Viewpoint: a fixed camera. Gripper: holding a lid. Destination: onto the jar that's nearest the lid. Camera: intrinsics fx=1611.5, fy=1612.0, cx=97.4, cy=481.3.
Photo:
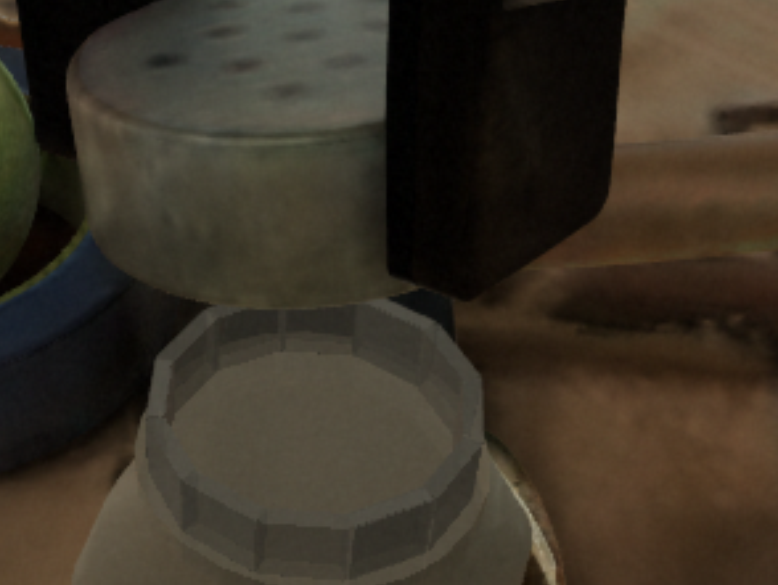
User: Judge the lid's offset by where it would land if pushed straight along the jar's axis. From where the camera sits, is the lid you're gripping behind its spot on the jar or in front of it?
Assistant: Behind

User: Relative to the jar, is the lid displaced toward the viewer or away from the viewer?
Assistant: Away from the viewer

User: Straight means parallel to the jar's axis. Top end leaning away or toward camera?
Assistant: away

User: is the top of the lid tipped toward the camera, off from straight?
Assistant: no

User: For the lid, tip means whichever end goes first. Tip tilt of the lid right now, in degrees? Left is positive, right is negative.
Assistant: -6°

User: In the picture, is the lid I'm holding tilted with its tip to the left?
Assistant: No

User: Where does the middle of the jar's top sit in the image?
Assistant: (314, 397)

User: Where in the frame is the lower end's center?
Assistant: (306, 204)

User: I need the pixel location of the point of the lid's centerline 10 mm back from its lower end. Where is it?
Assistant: (300, 103)

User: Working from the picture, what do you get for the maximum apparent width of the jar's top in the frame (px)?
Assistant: 338

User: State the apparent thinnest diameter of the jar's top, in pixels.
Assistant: 241

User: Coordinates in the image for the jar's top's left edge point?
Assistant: (146, 387)

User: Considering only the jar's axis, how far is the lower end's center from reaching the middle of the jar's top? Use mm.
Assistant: 25 mm

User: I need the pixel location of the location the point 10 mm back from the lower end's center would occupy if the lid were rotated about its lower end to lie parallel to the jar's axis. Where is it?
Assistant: (311, 115)

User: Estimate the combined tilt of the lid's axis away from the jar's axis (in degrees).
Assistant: 14
